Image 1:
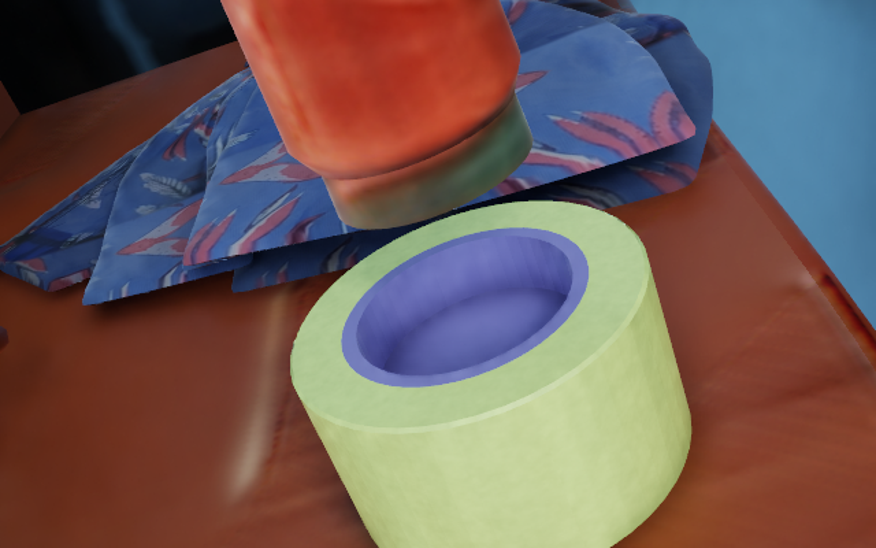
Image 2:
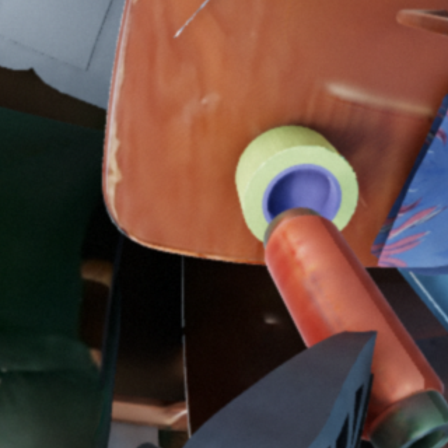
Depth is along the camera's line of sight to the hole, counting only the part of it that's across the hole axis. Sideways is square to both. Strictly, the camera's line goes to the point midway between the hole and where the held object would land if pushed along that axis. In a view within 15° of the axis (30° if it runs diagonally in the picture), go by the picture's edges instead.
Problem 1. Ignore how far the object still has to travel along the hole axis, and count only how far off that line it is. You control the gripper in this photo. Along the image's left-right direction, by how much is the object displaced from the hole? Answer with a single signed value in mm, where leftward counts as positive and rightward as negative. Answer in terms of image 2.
+11.0 mm
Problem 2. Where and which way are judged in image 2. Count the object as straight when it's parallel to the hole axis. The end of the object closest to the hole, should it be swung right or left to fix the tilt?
It should be swung right.
